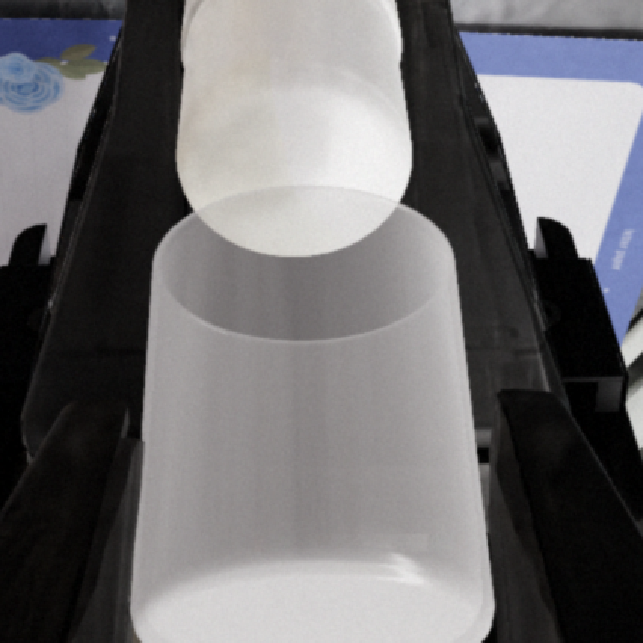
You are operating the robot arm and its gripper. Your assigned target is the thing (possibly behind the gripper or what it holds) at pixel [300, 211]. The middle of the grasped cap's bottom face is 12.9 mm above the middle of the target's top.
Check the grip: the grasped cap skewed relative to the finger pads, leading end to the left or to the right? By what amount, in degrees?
1° left
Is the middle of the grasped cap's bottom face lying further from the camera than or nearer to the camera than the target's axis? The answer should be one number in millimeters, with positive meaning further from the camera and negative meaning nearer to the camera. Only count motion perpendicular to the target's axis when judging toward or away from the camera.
-8.1
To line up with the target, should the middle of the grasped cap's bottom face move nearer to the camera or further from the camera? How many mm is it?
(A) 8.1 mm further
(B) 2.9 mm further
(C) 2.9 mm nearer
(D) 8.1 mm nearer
A
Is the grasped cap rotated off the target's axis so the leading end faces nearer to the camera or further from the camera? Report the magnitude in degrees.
7° nearer
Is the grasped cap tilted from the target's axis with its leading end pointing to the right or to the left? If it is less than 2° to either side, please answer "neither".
neither
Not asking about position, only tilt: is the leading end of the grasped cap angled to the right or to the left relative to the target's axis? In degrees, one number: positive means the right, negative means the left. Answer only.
1
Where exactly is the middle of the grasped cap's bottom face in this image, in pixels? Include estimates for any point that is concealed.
(303, 270)
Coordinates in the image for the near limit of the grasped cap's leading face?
(300, 183)
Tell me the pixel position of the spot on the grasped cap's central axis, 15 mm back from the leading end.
(307, 448)
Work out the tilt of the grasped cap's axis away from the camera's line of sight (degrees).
60
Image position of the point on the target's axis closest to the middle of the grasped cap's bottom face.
(305, 328)
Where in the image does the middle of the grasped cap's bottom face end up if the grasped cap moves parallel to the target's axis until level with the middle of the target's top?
(299, 154)
